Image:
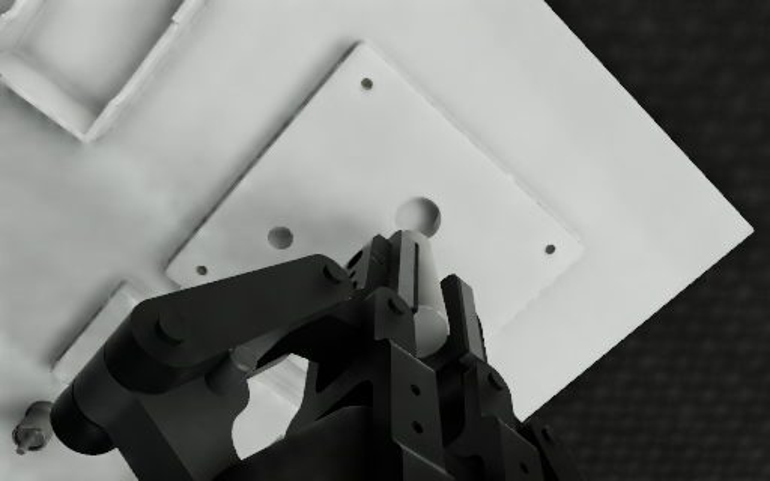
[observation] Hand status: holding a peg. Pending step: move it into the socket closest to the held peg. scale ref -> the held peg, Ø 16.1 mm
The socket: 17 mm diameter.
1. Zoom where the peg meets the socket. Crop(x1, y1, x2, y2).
crop(290, 170, 500, 380)
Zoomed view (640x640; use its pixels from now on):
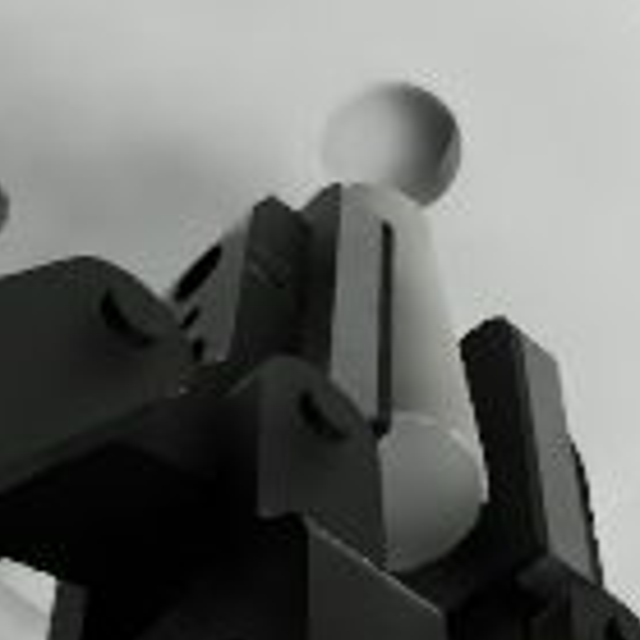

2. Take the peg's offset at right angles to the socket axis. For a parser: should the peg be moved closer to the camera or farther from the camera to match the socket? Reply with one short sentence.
It should be moved closer to the camera.

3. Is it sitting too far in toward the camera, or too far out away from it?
Too far out away from it
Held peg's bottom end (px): (360, 248)
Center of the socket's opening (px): (387, 151)
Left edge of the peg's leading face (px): (288, 262)
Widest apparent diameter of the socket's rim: 148 px
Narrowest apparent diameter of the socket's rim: 134 px
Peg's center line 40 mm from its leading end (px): (387, 440)
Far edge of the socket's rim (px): (400, 217)
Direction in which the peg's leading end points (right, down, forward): [-0.03, -0.42, 0.91]
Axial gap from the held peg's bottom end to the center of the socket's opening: 18.3 mm
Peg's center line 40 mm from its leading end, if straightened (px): (394, 439)
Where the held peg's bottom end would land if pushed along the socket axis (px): (348, 182)
